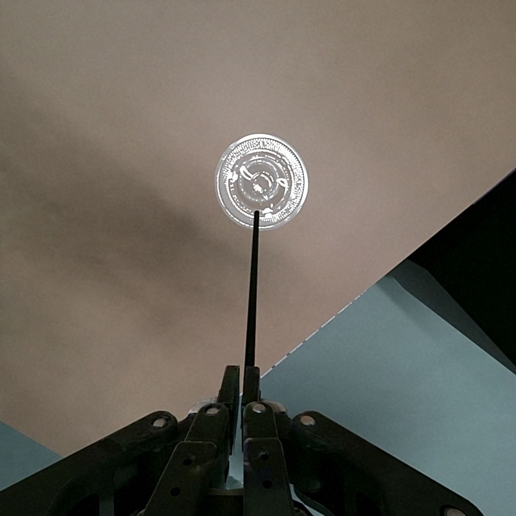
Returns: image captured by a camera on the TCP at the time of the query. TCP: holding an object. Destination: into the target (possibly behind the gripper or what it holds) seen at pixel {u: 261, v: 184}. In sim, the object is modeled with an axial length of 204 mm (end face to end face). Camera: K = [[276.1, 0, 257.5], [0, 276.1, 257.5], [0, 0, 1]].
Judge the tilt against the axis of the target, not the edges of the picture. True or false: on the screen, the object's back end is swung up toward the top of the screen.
False

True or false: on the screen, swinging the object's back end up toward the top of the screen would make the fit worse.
False

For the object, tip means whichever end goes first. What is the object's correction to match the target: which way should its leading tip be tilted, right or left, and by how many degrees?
Left, 1.7 degrees

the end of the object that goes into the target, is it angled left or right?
right

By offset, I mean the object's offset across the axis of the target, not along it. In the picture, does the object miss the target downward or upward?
It misses downward in the picture.

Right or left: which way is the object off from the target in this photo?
It's off to the left.

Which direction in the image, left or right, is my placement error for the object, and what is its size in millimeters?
Left, 5.1 mm
